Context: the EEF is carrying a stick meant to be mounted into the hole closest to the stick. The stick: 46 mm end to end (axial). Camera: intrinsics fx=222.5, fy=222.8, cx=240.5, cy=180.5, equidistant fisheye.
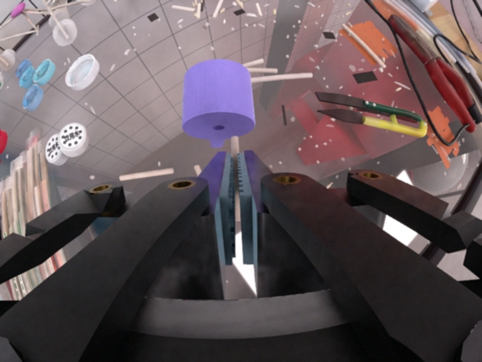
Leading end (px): [234, 136]
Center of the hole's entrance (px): [218, 127]
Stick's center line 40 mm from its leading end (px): [237, 209]
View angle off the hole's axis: 68 deg
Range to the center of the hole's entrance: 13.0 cm
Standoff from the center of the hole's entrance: 7 mm
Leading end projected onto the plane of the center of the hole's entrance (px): [233, 124]
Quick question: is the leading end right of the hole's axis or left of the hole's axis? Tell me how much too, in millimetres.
Right, 9 mm
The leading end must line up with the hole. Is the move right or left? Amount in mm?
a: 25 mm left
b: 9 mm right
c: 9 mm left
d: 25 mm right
c
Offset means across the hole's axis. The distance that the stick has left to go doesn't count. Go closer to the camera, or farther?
Farther.
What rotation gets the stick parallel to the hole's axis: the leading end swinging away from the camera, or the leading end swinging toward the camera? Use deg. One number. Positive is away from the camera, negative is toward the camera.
-1
